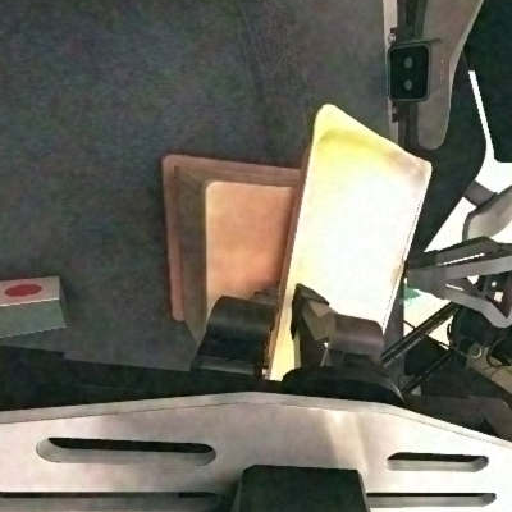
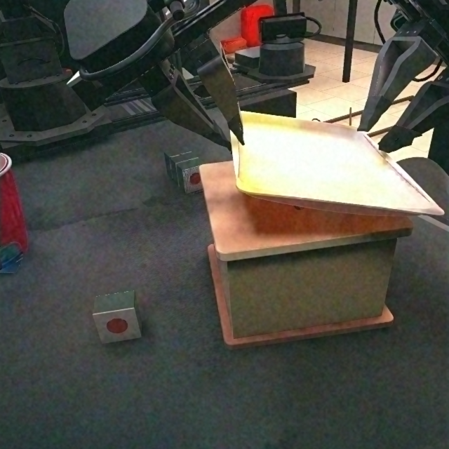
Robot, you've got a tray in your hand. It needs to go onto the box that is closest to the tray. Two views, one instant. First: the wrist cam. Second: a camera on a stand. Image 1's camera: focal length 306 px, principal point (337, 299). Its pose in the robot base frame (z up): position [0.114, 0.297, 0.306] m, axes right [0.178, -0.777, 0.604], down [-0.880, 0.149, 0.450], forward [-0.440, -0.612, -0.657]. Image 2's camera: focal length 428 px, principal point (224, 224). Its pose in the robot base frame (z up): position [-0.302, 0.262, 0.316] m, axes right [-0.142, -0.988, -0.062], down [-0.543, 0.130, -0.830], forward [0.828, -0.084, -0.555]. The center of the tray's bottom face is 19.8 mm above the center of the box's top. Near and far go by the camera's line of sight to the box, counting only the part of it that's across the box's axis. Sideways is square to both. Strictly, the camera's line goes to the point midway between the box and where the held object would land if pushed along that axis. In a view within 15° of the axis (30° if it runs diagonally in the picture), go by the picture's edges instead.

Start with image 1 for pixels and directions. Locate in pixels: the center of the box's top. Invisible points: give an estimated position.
(306, 289)
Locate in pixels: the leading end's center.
(342, 286)
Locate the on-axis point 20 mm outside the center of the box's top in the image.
(321, 300)
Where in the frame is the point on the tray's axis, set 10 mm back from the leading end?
(353, 291)
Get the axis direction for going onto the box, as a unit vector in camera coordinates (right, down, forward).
[-0.60, -0.45, 0.66]
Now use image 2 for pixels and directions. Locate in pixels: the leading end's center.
(310, 163)
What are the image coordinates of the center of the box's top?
(291, 190)
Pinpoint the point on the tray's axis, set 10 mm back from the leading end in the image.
(312, 152)
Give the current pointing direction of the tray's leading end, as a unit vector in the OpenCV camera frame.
[-0.14, 0.87, 0.48]
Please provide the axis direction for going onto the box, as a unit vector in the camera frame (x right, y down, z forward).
[0.06, 0.83, 0.55]
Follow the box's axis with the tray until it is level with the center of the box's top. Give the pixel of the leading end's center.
(308, 183)
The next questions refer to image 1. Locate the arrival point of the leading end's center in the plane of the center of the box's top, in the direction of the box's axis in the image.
(327, 276)
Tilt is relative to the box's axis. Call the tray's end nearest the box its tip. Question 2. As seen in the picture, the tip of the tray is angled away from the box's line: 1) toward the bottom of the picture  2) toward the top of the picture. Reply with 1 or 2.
1
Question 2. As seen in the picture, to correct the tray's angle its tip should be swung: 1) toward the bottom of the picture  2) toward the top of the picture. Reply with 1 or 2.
2
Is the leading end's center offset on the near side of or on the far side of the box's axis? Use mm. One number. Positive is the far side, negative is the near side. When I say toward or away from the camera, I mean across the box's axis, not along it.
9.8
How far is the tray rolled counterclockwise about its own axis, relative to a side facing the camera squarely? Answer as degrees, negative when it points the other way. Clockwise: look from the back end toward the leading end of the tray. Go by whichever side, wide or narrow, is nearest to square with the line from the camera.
18
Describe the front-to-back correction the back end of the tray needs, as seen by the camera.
Leaning toward the camera
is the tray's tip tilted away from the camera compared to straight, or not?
no
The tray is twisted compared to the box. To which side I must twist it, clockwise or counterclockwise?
Counterclockwise
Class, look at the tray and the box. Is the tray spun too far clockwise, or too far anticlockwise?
clockwise
